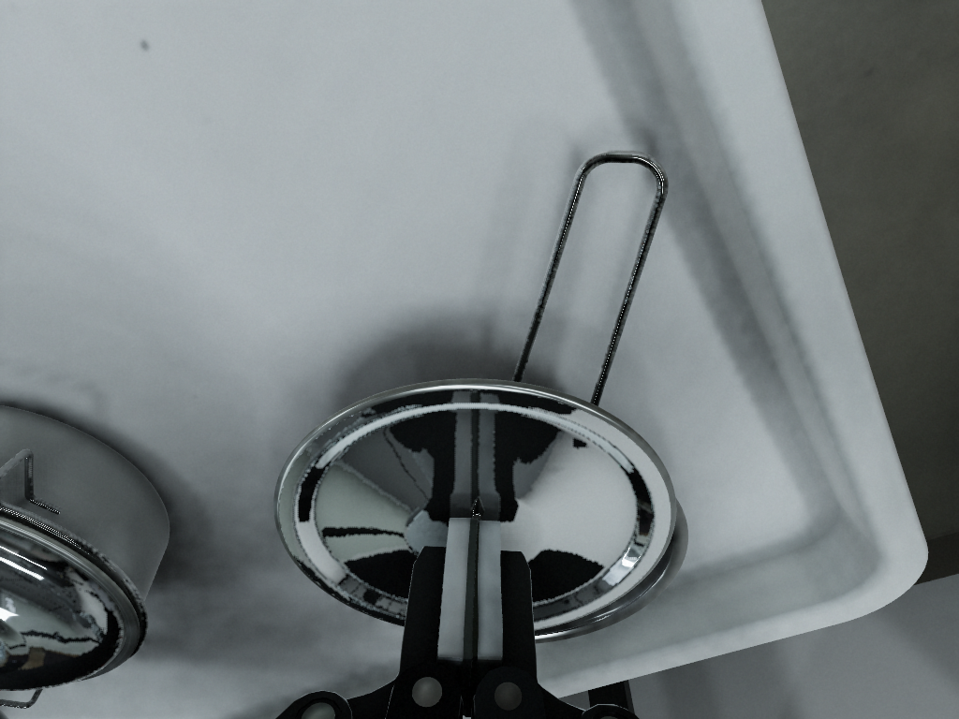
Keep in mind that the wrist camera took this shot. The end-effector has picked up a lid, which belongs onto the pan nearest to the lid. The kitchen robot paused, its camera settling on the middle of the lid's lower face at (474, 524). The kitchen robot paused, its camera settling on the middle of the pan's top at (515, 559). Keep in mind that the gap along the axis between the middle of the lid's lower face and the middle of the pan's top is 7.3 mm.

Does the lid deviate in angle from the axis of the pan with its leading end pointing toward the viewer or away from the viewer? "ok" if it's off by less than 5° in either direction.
ok
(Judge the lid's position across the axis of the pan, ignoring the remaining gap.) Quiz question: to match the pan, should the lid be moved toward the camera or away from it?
Away from it
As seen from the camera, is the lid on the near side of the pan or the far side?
near
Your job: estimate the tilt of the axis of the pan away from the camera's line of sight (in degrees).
56°
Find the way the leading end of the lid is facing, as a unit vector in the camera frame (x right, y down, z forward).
[0.01, -0.62, 0.79]
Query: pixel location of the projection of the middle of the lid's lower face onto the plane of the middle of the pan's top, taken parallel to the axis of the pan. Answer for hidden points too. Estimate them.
(474, 501)
